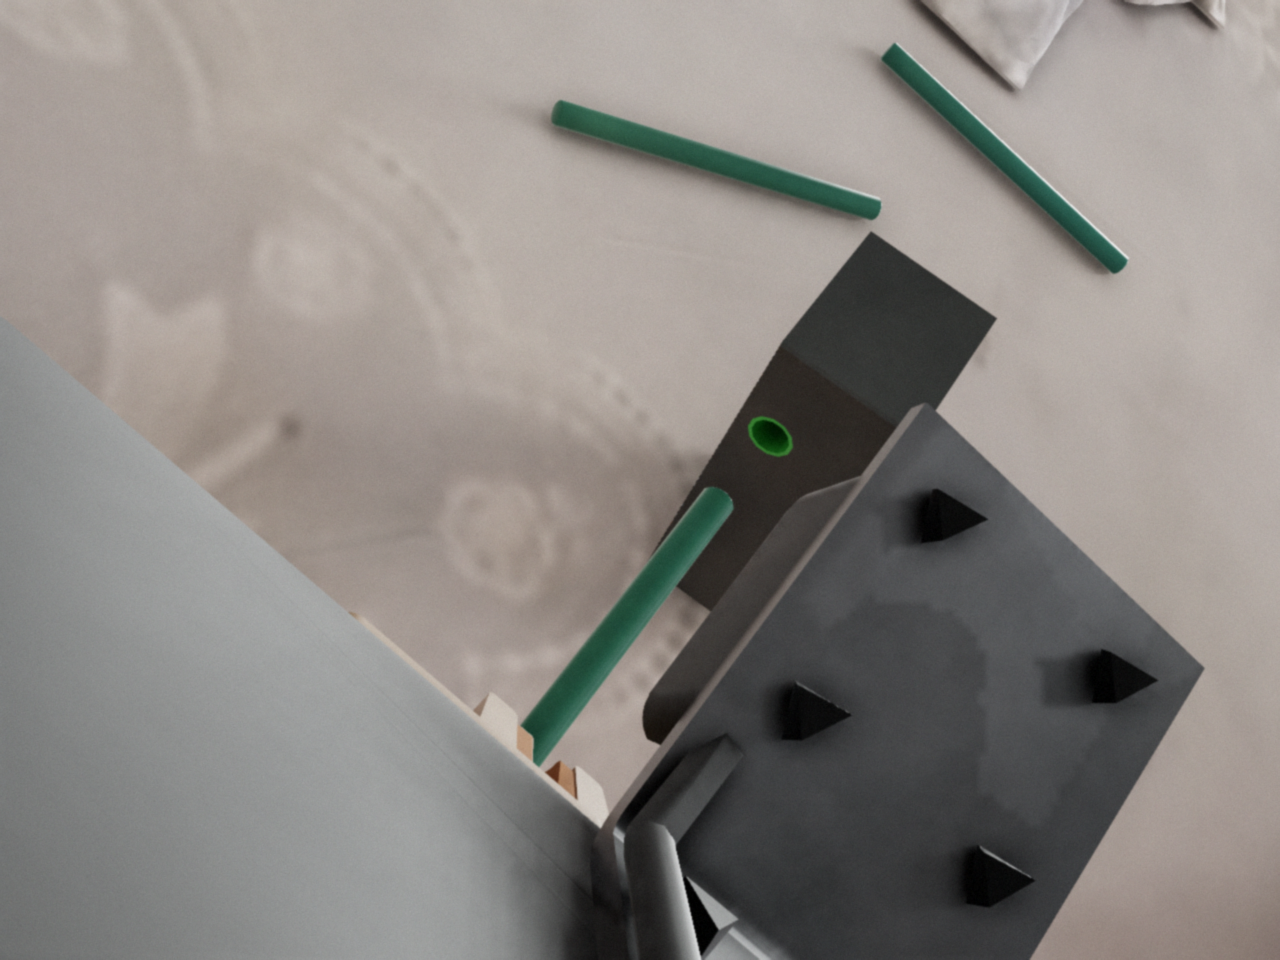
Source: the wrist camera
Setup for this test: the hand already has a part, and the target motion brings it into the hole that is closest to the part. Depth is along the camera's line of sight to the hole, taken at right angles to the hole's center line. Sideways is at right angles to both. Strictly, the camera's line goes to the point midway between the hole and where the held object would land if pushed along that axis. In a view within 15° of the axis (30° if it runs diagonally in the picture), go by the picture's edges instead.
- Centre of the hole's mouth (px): (770, 436)
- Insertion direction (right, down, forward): [0.51, -0.62, 0.59]
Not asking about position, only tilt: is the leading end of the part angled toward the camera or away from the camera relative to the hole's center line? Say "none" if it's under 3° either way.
none
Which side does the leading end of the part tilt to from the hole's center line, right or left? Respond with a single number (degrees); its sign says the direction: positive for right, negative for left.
0
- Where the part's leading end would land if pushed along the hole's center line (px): (774, 426)
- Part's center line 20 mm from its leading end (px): (645, 595)
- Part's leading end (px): (719, 498)
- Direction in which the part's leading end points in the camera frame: [0.52, -0.63, 0.58]
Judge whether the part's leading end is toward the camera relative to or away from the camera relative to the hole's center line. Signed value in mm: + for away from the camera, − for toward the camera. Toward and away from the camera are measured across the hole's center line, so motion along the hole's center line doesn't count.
-2.4
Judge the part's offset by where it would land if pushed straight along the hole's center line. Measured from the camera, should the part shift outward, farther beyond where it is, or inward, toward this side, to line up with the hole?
Outward
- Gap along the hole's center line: 16.9 mm
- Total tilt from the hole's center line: 1°
